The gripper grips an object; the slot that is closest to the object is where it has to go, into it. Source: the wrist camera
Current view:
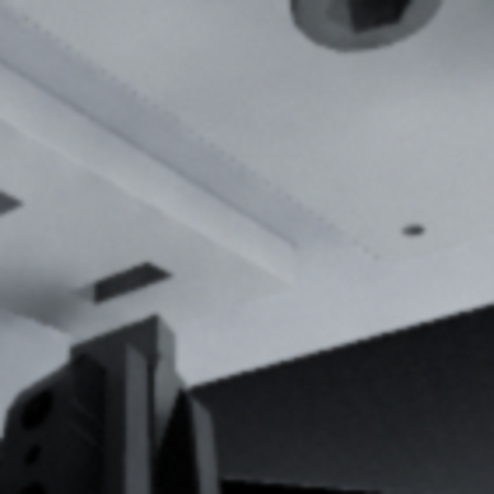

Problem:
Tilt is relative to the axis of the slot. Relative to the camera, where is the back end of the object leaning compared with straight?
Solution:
Toward the camera
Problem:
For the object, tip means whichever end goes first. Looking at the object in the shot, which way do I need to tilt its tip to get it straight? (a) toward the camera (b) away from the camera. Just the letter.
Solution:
a
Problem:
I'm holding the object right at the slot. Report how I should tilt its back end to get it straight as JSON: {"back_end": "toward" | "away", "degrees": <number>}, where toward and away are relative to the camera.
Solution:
{"back_end": "away", "degrees": 21}
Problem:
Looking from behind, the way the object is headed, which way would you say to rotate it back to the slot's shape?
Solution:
Counterclockwise.
